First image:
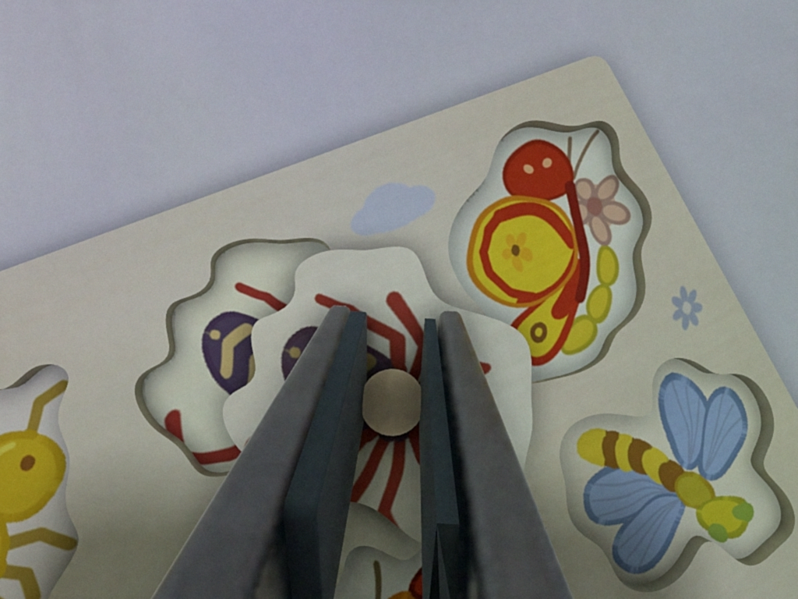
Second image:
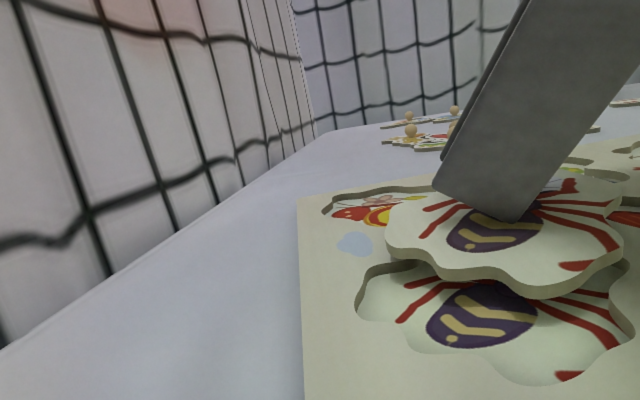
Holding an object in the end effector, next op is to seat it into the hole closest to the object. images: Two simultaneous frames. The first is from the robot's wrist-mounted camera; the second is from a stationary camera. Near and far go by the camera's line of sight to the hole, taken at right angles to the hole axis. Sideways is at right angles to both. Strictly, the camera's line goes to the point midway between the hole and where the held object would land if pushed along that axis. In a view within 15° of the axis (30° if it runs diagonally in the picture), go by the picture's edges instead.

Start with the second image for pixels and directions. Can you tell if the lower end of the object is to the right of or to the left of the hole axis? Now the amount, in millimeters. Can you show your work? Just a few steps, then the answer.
Leading end at [502, 221], hole at [489, 280]
Gap along the axis ≈ 7.6 mm
Pushed straight in, it lands at [503, 246]
Its miss has a component of 15.8 px right
Scale that way ≈ 4.2 px/mm
Offset = 15.8 / 4.2 = 3.8 mm
=> 3.8 mm right
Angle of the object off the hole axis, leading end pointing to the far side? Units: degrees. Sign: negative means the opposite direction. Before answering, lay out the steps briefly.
If it were straight, the object would be seen about 69° from end-on
It's seen about 61° from end-on
Its rear end leans 69 - 61 = 8° to the near side, so its leading end points to the far side
=> 8
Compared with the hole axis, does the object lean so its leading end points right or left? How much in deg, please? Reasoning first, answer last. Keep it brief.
Leading end at [502, 221]
10 mm back along its center line: [501, 188]
If it were straight, that would be at [501, 186]
The difference has a component of 0.3 px right
At about 4.1 px/mm, that's 0.3 / 4.1 = 0.1 mm
Its rear end leans asin(0.1 / 10) = 1° that way, so its leading end points left
=> 1° left
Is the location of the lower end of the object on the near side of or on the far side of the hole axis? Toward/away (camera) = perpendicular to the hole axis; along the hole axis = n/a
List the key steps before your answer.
Leading end at [502, 221], hole at [489, 280]
Gap along the axis ≈ 7.6 mm
Pushed straight in, it lands at [503, 246]
Its miss has a component of 34.2 px to the far side
Scale that way ≈ 1.7 px/mm
Offset = 34.2 / 1.7 = 20.1 mm
=> Far side
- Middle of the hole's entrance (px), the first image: [293, 369]
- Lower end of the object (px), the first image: [381, 391]
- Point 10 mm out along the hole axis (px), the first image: [287, 371]
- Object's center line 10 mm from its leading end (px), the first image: [379, 396]
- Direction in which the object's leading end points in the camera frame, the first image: [0.00, 0.14, 0.99]
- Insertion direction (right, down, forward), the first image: [-0.13, 0.14, 0.98]
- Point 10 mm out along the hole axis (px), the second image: [487, 242]
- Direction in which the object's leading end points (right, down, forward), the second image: [0.21, 0.90, 0.38]
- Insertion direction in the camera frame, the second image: [0.17, 0.95, 0.26]
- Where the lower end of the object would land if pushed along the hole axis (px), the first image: [378, 389]
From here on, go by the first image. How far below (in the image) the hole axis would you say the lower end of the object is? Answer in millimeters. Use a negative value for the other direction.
4.6
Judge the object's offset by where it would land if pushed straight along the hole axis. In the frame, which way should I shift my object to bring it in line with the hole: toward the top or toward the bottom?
top
